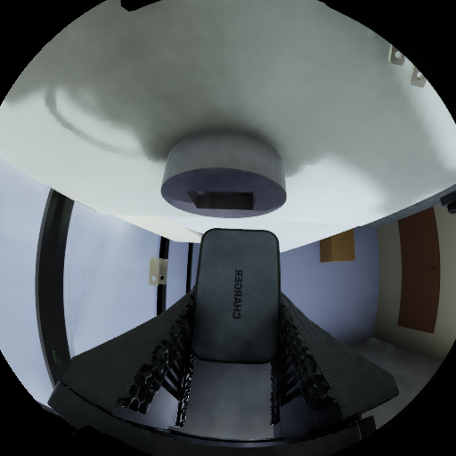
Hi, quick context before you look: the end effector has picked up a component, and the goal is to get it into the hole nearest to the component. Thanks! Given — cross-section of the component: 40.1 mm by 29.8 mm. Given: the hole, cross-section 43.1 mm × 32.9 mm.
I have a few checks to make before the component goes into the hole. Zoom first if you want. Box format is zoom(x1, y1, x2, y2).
zoom(150, 100, 410, 360)
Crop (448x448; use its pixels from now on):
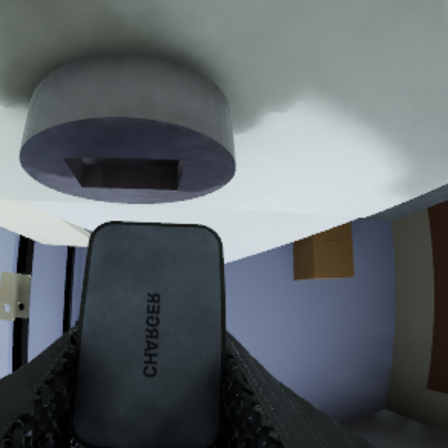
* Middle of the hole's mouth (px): (126, 175)
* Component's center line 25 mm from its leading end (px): (152, 313)
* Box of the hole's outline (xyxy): [63, 157, 186, 190]
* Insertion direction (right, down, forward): [0.05, -0.97, 0.22]
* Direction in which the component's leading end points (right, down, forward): [0.06, -0.88, 0.47]
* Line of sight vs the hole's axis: 69°
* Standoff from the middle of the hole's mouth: 27 mm
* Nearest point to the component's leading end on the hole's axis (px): (123, 243)
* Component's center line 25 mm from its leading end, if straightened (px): (152, 314)
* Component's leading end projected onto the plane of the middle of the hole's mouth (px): (157, 167)

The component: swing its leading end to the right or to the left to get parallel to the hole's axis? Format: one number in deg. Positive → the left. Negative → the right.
1

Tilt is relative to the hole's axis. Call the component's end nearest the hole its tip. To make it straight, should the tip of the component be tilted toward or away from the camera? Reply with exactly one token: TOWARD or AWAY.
TOWARD

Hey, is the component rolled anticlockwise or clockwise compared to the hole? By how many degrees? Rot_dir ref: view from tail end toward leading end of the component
Anticlockwise, 1°

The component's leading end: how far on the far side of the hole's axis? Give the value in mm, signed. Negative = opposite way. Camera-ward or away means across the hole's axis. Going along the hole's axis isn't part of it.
-9

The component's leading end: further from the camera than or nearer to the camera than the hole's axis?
Nearer

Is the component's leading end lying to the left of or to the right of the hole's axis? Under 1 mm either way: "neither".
Right

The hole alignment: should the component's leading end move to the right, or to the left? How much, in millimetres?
Left, 12 mm
